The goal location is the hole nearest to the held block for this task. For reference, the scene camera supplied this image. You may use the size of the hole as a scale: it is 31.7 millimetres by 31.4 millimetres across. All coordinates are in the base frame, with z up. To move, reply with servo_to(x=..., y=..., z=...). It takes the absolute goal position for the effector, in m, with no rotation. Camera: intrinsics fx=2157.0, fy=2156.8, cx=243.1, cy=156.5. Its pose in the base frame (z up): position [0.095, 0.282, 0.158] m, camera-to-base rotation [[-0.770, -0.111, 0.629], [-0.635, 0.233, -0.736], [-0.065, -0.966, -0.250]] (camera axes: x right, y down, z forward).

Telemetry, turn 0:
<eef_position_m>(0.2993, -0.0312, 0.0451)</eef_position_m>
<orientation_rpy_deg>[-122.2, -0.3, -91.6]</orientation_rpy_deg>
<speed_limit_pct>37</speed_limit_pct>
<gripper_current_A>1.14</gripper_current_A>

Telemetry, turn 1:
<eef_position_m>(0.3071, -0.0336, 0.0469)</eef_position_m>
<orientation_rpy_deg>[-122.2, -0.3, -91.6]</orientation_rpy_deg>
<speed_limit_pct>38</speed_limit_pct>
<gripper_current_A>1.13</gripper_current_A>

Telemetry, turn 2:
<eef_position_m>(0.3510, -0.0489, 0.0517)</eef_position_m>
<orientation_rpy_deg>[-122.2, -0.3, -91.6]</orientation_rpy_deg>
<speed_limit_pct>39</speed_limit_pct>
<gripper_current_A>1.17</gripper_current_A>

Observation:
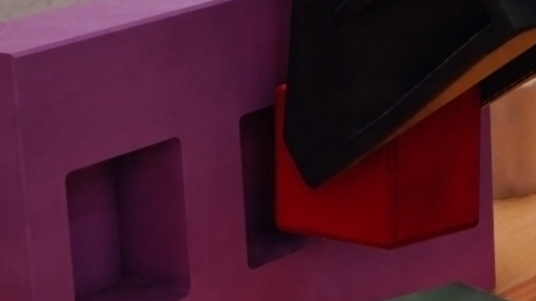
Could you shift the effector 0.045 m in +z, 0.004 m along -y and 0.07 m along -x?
servo_to(x=0.2810, y=-0.0529, z=0.0967)
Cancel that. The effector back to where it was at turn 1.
servo_to(x=0.3071, y=-0.0336, z=0.0469)
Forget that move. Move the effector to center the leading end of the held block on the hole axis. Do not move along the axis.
servo_to(x=0.3510, y=-0.0437, z=0.0469)
